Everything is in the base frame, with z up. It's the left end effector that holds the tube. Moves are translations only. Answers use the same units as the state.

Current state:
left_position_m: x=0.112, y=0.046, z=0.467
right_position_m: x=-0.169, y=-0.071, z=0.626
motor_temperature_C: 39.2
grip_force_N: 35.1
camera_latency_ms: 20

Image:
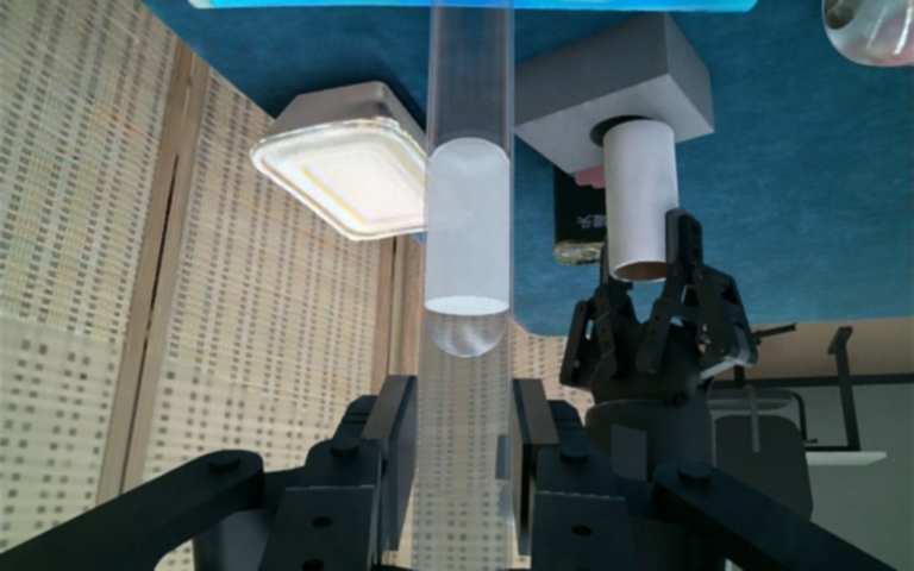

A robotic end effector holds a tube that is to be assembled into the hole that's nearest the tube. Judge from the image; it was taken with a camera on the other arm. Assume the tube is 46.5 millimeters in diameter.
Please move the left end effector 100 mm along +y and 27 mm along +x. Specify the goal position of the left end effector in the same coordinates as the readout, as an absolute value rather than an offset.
x=0.139, y=0.146, z=0.467
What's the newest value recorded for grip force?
35.1 N
